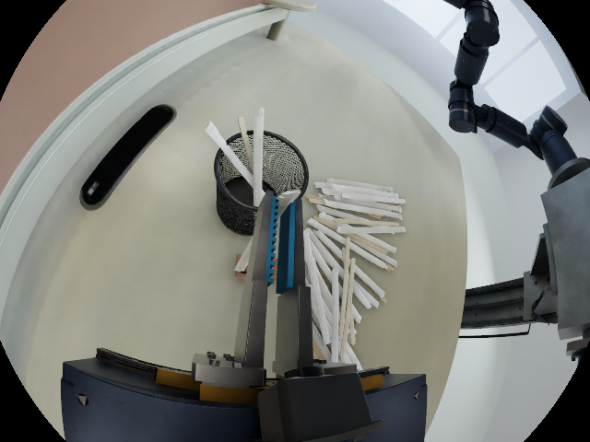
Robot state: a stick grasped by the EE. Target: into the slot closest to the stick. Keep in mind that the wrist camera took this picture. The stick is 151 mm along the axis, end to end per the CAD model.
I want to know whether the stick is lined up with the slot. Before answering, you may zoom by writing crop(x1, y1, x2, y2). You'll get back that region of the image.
crop(190, 220, 290, 320)
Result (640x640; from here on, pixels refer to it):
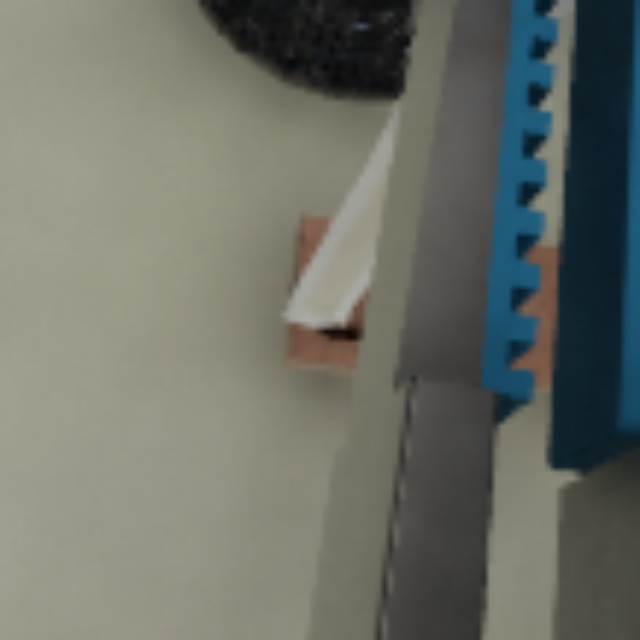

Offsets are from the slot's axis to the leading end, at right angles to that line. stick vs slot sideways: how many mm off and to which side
7 mm, left

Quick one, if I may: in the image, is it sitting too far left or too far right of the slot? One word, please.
left

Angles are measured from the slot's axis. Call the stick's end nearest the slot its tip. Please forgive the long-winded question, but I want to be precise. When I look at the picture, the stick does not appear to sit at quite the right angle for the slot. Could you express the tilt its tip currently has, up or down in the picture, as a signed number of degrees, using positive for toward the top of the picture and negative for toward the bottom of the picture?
-9°

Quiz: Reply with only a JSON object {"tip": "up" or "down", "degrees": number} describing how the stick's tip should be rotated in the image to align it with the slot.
{"tip": "up", "degrees": 9}

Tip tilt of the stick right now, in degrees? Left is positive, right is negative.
+4°

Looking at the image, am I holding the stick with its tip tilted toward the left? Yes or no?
Yes

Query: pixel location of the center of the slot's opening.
[347, 330]

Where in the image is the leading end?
[312, 320]

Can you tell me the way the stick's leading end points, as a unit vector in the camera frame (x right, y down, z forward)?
[-0.39, 0.46, 0.80]

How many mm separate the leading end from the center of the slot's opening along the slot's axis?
Hard to tell when looking along the axis: roughly 1 to 27 mm. A side view would settle it.

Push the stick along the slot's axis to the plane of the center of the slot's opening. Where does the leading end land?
[307, 326]
